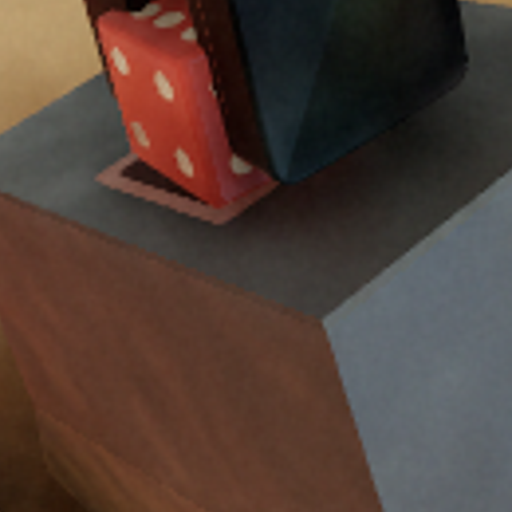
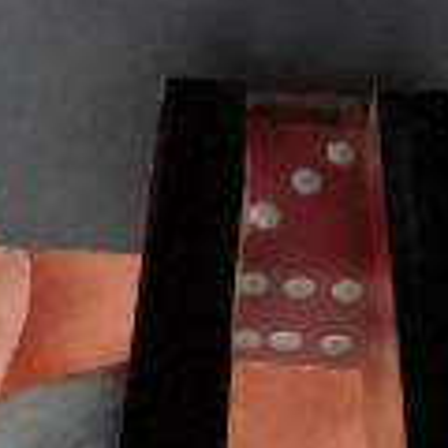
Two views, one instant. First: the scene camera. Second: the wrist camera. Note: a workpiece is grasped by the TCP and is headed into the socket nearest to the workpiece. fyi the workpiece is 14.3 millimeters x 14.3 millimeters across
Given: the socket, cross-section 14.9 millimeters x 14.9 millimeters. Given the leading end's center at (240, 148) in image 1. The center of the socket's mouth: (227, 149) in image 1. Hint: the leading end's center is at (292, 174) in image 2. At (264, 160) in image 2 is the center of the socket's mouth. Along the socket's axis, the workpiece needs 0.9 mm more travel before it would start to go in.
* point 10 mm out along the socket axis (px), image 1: (195, 50)
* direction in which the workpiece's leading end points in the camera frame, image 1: [0.26, 0.90, 0.35]
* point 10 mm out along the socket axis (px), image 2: (254, 258)
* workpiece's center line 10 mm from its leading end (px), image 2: (293, 271)
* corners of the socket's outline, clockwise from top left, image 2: (178, 101), (344, 108), (346, 217), (188, 210)
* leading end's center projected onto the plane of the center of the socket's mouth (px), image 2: (292, 165)
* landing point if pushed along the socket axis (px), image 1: (243, 158)

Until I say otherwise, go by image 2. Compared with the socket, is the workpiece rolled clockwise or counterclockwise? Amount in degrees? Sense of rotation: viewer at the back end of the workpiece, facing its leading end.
clockwise, 9.1°

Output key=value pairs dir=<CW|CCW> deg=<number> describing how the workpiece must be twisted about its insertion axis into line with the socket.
dir=CCW deg=9.1

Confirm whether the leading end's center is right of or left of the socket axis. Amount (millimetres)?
right, 2.6 mm

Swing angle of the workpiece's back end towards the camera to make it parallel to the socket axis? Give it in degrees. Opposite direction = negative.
-1.5

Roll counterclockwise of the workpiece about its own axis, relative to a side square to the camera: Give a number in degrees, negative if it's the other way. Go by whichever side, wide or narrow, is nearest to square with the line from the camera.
-8.0

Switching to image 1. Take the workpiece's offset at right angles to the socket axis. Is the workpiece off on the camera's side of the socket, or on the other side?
the camera's side

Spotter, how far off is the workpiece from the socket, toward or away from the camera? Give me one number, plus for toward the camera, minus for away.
+2.4 mm
